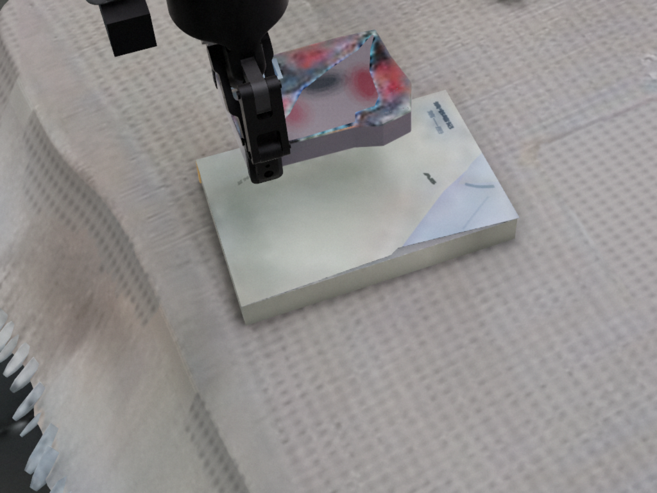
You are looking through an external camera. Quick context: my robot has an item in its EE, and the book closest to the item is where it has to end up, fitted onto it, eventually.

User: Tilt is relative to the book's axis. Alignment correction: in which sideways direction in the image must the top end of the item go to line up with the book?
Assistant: Right
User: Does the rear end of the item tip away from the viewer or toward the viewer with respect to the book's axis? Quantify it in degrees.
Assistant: Away, 1°
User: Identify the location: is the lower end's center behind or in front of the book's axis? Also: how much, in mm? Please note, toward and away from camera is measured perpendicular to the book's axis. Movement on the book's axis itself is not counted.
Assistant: Behind, 6.0 mm
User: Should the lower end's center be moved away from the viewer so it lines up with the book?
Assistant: No
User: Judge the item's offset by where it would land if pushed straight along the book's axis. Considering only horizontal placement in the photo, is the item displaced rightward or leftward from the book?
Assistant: It's displaced leftward.
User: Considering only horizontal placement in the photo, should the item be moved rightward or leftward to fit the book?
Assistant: It should be moved rightward.
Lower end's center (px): (320, 114)
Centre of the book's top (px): (349, 190)
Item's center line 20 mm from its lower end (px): (318, 93)
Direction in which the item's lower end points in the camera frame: [0.06, 0.63, 0.78]
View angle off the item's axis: 45°
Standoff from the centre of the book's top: 75.0 mm
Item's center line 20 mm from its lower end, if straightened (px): (319, 93)
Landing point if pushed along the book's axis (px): (324, 185)
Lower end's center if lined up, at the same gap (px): (347, 119)
